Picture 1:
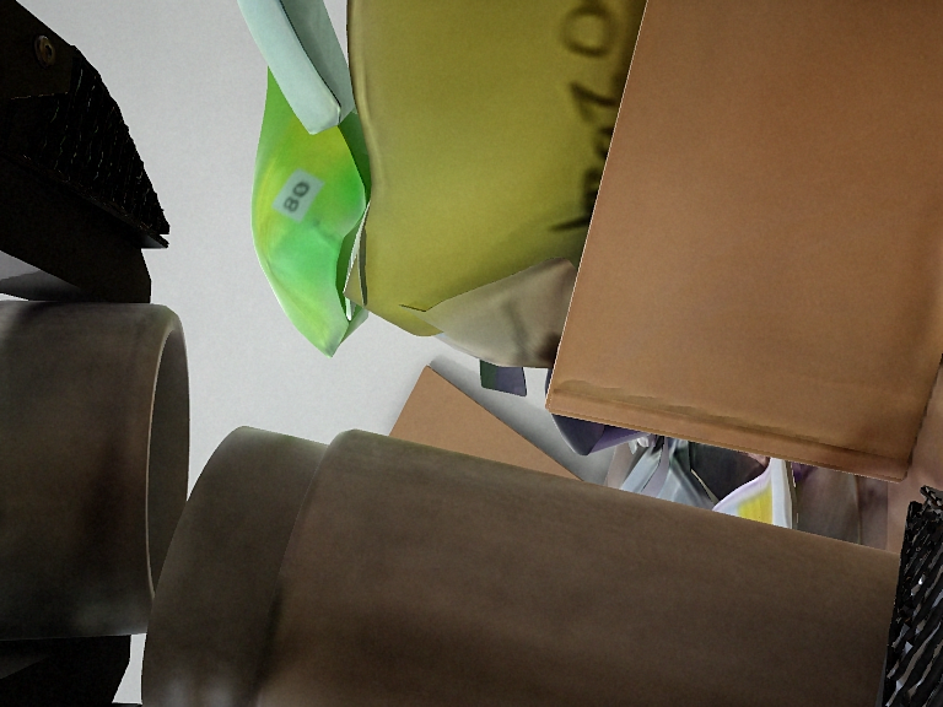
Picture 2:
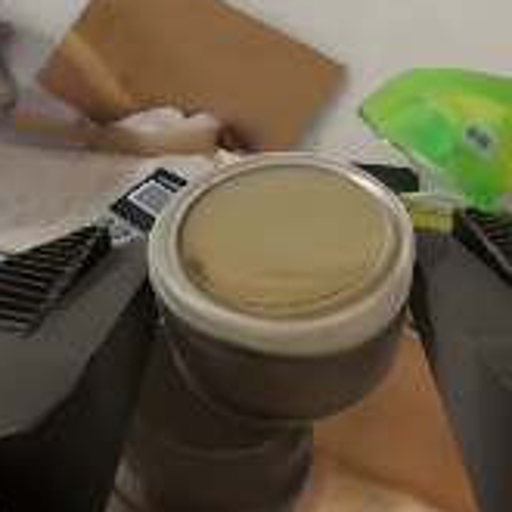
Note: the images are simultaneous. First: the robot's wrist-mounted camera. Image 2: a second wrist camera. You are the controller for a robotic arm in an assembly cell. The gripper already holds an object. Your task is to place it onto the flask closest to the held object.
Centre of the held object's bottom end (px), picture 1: (171, 464)
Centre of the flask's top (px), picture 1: (208, 572)
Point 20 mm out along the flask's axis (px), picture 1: (102, 547)
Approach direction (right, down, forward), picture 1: [0.98, 0.21, -0.04]
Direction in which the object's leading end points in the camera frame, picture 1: [0.98, 0.02, 0.19]
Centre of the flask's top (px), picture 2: (216, 376)
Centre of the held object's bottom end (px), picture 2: (286, 320)
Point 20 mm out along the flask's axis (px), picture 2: (225, 317)
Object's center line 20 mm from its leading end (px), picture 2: (282, 268)
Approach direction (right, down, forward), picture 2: [-0.15, 0.89, 0.44]
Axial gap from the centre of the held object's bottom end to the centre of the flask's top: 14.7 mm
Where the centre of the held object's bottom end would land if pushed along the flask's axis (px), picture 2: (277, 360)
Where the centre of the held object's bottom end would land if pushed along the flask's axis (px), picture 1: (244, 481)

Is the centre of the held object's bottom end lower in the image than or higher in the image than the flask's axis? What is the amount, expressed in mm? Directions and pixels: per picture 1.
Higher, 17.5 mm

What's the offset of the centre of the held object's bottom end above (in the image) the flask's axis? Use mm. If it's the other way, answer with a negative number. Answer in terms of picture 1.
17.5

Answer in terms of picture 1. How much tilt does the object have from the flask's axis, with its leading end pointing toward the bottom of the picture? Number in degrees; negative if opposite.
-14

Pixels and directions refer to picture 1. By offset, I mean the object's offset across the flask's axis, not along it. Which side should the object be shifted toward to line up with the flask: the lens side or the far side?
the lens side

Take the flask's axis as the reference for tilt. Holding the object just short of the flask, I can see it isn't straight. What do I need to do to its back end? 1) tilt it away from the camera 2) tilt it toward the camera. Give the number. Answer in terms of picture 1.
1

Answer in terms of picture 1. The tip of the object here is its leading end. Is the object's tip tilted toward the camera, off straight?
No.

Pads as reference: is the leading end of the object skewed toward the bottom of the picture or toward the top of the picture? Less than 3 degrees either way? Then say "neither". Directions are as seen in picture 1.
neither
